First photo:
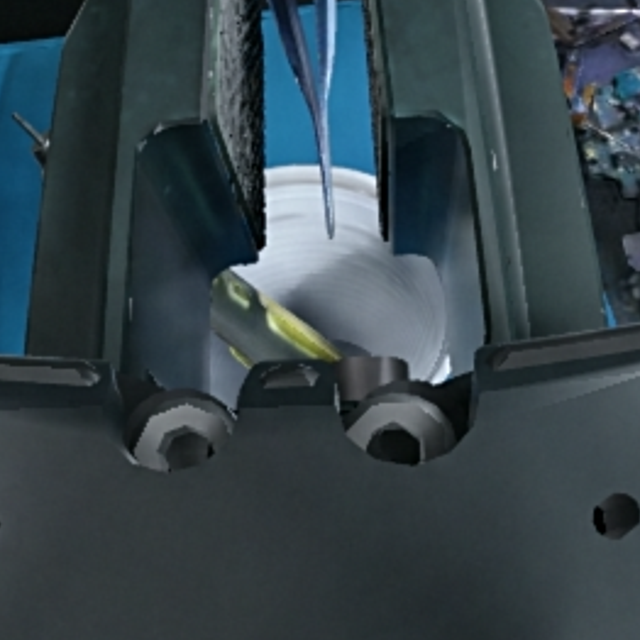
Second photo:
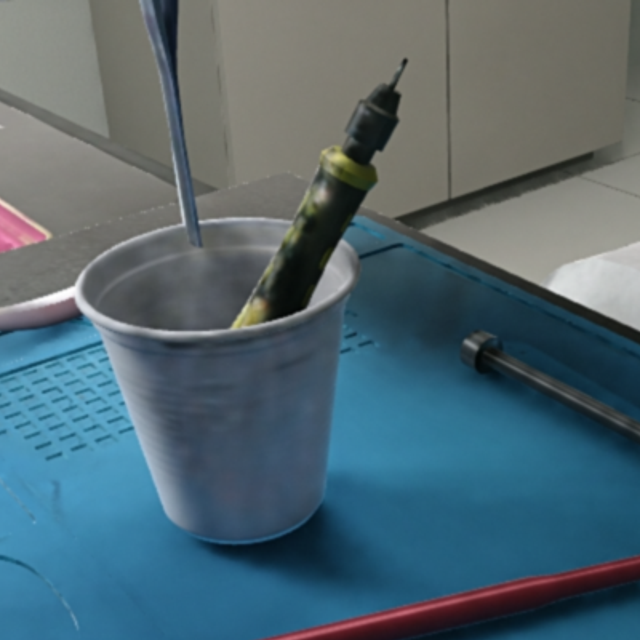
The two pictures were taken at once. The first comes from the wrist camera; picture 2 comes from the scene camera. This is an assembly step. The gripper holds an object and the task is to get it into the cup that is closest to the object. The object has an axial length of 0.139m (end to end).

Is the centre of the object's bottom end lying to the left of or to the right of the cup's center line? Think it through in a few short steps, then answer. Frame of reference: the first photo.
Leading end at (331, 222), cup at (294, 295)
Gap along the axis ≈ 12.2 mm
Pushed straight in, it lands at (335, 255)
Its miss has a component of 47.0 px to the right
Scale that way ≈ 4.89 px/mm
Offset = 47.0 / 4.89 = 9.6 mm
Answer: Right
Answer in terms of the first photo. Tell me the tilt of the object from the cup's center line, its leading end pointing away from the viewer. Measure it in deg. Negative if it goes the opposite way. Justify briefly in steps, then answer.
Leading end at (331, 222)
50 mm back along its center line: (312, 56)
If it were straight, that would be at (311, 40)
The difference has a component of 15.5 px toward the viewer
At about 4.41 px/mm, that's 15.5 / 4.41 = 3.5 mm
Its rear end leans asin(3.5 / 50) = 4° that way, so its leading end points away from the viewer
Answer: 4
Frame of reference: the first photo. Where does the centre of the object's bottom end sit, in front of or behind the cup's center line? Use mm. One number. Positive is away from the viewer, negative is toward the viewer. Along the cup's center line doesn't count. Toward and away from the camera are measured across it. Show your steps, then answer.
The first photo: leading end at (331, 222), cup at (294, 295)
The second photo: leading end at (194, 243), cup at (217, 270)
Let g be the gap along the axis, d the offset away from the first photo's camera, and s the offset to the right in the first photo
s ≈ 9.6 mm
In the first photo it looks 13.0 mm out along the axis: 0.51 g + 0.86 d - 0.05 s = 13.0
In the second photo it looks 6.7 mm out along the axis: 0.92 g - 0.35 d - 0.18 s = 6.7
Solving: g = 12.3 mm, d = 8.4 mm
Answer: 8.4
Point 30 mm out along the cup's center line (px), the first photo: (277, 211)
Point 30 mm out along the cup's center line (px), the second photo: (204, 150)
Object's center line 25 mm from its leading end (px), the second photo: (177, 136)
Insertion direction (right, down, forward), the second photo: [0.08, 0.85, 0.52]
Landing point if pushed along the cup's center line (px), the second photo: (200, 292)
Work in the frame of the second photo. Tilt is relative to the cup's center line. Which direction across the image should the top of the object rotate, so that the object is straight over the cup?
Right
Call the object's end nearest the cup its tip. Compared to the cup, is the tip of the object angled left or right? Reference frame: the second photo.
Right.
